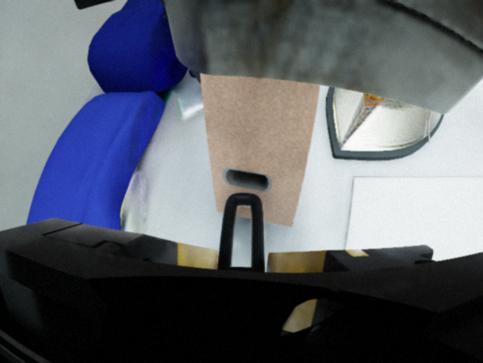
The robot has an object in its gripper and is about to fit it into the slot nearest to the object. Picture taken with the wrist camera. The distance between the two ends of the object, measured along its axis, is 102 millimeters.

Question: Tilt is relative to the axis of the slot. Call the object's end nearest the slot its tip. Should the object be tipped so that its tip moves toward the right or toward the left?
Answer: Its tip should move toward the right.

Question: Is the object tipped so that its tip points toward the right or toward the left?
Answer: Its tip points toward the left.

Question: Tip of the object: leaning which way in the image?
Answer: Left

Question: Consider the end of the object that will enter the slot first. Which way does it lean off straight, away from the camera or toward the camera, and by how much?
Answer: Toward the camera, 6°

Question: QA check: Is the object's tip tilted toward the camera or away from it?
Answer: The tip is tilted 6° toward the camera.

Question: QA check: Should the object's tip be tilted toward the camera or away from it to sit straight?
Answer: The tip should be tilted 6° away from the camera.

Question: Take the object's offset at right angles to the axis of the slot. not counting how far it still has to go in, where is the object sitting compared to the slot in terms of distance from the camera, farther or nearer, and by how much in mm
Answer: farther, 6.2 mm

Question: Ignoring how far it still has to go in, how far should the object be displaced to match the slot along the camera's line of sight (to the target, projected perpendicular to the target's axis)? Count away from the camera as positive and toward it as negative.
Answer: -6.2 mm
